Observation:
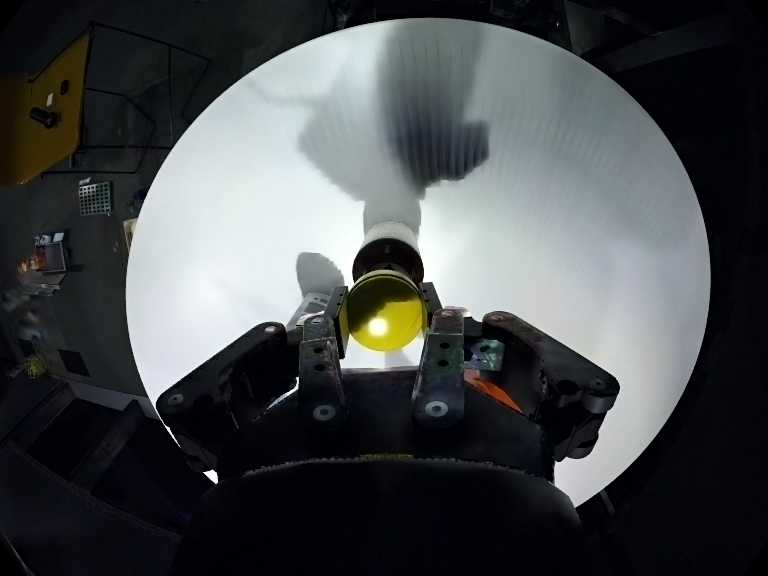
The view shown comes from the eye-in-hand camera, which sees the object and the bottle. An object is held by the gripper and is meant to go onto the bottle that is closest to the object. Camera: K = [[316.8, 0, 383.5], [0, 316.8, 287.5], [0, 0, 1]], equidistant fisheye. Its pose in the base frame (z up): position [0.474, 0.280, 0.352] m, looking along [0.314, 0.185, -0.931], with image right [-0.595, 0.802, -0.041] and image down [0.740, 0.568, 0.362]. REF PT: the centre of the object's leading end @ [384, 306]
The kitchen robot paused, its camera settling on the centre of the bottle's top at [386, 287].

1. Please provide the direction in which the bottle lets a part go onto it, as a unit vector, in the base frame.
[0.00, 0.00, -1.00]
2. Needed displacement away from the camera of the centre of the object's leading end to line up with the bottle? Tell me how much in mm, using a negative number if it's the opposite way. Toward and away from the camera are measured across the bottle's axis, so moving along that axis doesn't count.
0.0
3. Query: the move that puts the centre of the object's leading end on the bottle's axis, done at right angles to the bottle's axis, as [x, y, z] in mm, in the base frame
[-0.2, 0.4, 0.0]
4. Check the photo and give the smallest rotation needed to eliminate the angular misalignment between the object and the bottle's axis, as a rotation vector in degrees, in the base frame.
[-1, 6, 0]
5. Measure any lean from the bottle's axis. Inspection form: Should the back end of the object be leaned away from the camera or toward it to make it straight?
The back end should be leaned 5° away from the camera.
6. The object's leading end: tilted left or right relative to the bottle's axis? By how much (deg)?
left, 2°
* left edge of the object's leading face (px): [346, 303]
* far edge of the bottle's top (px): [384, 310]
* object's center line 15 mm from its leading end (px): [384, 316]
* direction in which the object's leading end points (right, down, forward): [-0.01, -0.28, 0.96]
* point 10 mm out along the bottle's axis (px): [386, 293]
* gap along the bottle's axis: 28.6 mm
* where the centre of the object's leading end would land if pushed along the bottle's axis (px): [386, 286]
